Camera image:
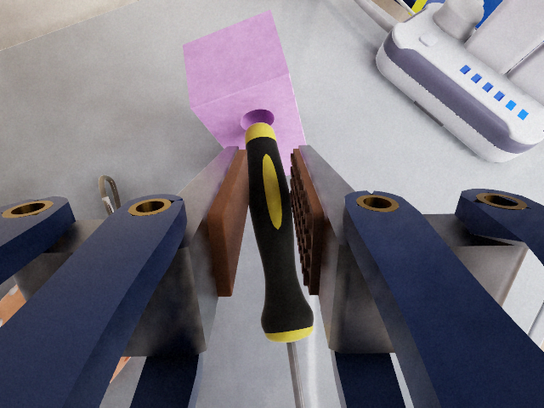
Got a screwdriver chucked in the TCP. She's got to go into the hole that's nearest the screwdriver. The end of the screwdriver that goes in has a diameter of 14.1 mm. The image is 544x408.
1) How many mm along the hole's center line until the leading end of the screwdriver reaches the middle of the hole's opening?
4 mm
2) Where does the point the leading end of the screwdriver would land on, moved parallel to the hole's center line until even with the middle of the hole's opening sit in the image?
(257, 121)
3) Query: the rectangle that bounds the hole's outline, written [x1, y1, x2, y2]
[240, 109, 274, 131]
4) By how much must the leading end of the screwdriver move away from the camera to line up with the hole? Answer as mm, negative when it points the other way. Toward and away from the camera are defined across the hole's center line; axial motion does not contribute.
0
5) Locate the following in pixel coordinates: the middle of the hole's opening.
(257, 121)
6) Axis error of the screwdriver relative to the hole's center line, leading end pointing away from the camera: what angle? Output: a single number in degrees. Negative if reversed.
0.9
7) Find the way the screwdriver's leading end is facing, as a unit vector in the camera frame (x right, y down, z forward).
[-0.14, -0.93, 0.35]
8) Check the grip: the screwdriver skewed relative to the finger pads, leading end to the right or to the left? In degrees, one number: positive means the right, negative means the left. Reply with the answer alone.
-7.3
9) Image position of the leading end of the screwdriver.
(258, 128)
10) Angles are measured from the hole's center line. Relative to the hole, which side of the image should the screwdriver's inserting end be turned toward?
Left
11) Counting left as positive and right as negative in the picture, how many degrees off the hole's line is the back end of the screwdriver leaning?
3.4°
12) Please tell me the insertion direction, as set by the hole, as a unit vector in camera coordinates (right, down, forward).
[-0.20, -0.92, 0.34]
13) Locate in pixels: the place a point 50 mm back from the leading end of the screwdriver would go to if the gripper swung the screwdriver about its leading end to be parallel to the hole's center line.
(282, 236)
